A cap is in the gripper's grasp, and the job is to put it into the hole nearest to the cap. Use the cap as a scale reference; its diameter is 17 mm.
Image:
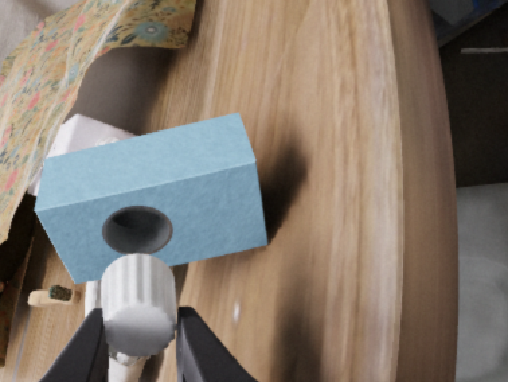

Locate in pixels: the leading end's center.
[138, 284]
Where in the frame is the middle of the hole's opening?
[137, 232]
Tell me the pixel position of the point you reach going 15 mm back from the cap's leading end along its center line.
[139, 323]
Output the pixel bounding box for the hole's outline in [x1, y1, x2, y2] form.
[105, 208, 169, 253]
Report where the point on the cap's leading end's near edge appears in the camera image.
[137, 252]
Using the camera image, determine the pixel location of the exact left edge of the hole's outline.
[105, 232]
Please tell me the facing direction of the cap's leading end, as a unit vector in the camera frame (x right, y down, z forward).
[-0.03, -0.29, 0.96]
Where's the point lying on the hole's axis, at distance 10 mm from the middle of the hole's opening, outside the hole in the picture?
[138, 257]
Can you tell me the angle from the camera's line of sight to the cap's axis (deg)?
33.2°
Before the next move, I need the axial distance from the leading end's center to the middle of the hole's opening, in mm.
27.4 mm
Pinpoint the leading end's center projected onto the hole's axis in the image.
[140, 309]
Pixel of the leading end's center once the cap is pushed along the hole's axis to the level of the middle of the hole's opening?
[135, 206]
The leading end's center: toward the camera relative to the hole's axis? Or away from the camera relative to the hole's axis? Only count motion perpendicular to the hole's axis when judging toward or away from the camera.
toward
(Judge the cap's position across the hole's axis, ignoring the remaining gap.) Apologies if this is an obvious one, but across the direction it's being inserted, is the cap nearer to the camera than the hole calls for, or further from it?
nearer
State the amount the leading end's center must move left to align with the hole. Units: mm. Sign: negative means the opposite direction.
-0.3
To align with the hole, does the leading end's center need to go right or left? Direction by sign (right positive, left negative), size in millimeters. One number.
0.3
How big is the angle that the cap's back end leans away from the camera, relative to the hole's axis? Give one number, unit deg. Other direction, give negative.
-17.3
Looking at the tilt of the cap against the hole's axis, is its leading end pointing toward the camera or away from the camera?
away
